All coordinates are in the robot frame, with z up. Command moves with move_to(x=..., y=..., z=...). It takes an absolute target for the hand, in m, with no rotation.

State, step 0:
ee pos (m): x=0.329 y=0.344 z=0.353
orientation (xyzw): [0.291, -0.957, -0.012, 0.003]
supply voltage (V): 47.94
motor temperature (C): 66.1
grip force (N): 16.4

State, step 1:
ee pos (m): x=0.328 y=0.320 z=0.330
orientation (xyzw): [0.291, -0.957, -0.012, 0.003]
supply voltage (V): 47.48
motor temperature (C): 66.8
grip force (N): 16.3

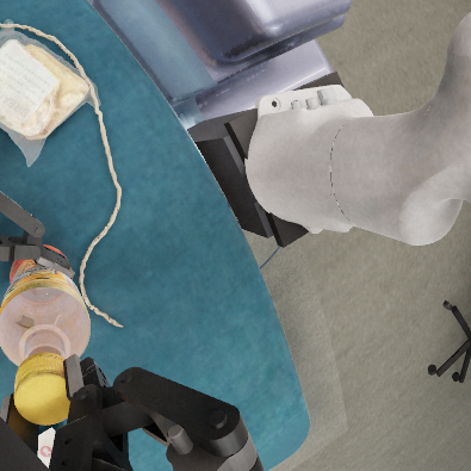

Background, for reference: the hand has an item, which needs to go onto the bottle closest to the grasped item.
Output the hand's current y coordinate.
0.320 m
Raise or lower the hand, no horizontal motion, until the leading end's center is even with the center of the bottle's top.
move_to(x=0.328, y=0.320, z=0.301)
